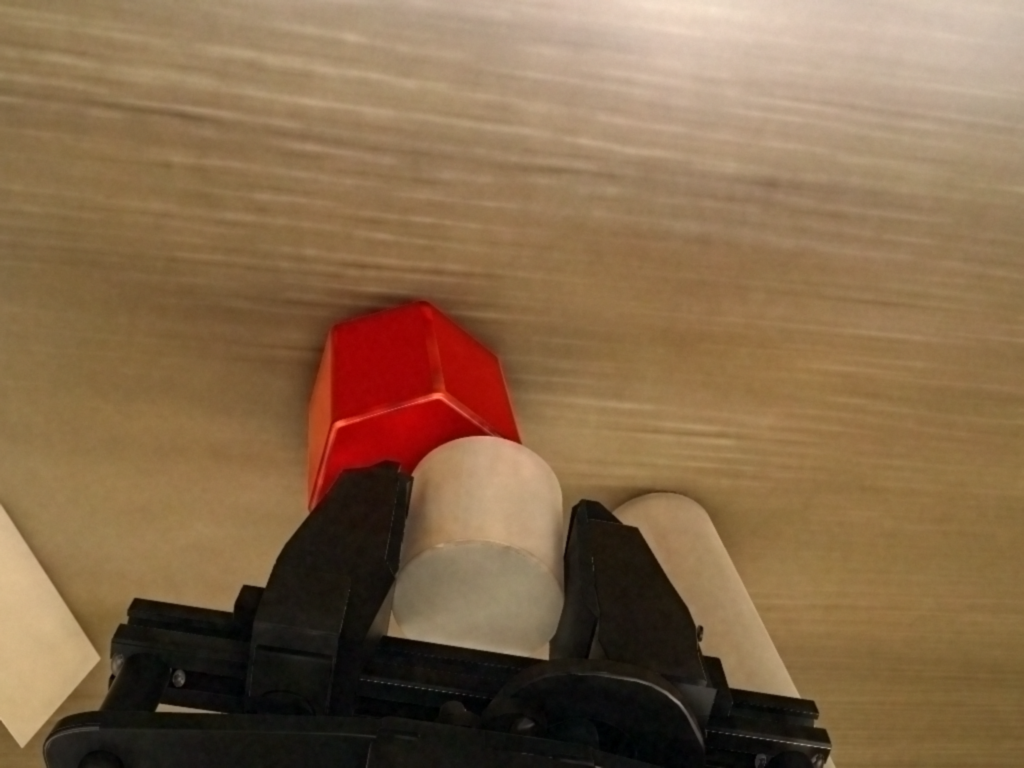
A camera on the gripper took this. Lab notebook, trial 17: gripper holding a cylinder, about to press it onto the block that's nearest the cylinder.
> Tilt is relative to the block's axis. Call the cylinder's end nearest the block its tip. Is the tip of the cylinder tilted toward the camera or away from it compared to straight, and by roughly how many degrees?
Toward the camera, 2°

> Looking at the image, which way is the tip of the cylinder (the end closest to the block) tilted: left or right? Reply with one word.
right

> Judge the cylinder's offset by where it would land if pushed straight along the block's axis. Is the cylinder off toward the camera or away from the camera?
away from the camera

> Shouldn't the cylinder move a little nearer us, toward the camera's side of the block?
Yes

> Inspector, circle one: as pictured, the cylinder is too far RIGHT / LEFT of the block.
Right

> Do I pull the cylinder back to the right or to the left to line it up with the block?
left
